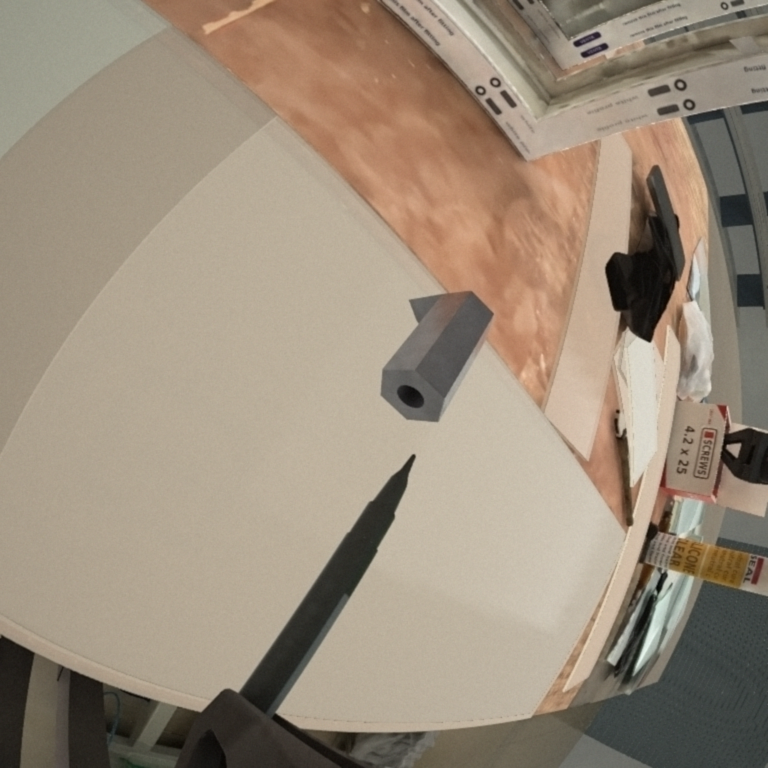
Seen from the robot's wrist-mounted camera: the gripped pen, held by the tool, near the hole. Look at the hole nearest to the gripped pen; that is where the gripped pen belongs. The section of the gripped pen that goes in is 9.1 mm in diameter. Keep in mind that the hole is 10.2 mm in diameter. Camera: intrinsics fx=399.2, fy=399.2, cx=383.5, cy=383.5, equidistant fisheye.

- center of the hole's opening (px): (410, 396)
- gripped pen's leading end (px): (415, 453)
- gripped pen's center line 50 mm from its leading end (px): (332, 588)
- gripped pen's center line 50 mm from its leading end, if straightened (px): (328, 587)
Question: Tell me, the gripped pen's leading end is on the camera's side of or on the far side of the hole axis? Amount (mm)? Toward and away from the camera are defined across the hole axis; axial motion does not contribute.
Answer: far side, 4 mm
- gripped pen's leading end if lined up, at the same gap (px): (388, 428)
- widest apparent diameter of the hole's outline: 31 px
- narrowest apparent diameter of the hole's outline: 19 px
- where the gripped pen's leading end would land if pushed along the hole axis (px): (435, 420)
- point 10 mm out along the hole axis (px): (396, 417)
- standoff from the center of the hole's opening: 15 mm
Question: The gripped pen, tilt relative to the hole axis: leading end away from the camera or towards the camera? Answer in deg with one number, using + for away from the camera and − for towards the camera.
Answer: +2
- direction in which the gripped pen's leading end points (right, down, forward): [0.47, -0.62, 0.63]
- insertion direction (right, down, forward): [0.49, -0.64, 0.59]
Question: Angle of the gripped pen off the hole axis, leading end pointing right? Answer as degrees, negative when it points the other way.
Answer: -1
